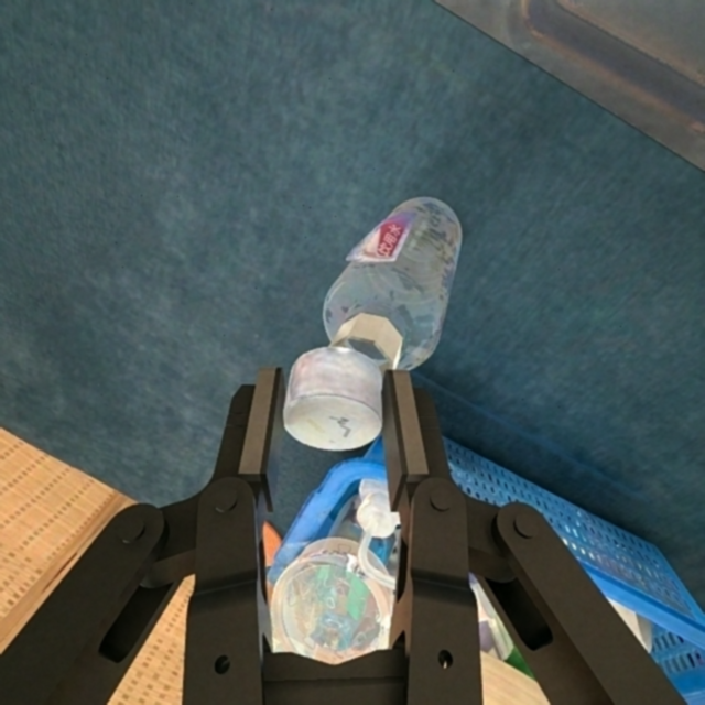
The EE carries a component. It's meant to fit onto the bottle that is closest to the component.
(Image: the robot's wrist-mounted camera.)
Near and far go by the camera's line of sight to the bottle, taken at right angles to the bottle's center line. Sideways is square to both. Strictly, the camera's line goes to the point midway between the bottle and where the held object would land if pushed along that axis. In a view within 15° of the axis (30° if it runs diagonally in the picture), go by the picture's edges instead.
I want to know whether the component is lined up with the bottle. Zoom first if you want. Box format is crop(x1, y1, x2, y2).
crop(250, 290, 410, 450)
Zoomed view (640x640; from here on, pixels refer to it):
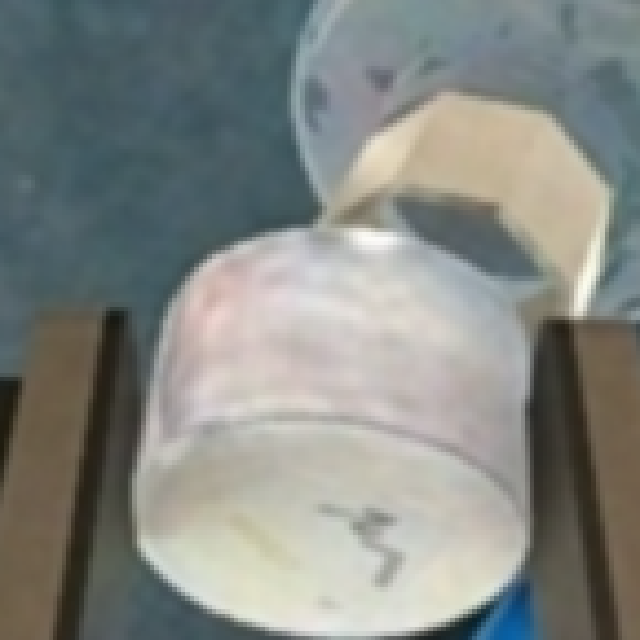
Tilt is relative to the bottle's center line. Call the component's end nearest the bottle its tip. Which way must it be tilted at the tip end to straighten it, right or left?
right
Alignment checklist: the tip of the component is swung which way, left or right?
left
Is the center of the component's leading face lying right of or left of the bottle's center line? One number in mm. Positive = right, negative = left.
-5.5
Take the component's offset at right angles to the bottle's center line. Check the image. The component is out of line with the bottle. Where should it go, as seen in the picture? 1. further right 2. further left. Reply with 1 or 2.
1
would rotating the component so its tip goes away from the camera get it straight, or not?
yes
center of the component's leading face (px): (347, 343)
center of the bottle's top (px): (435, 303)
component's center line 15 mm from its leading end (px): (334, 479)
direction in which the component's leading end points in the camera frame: [0.05, -0.73, 0.68]
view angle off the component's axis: 51°
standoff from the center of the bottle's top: 9.8 mm
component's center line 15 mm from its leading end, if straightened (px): (290, 447)
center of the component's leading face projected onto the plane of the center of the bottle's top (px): (380, 284)
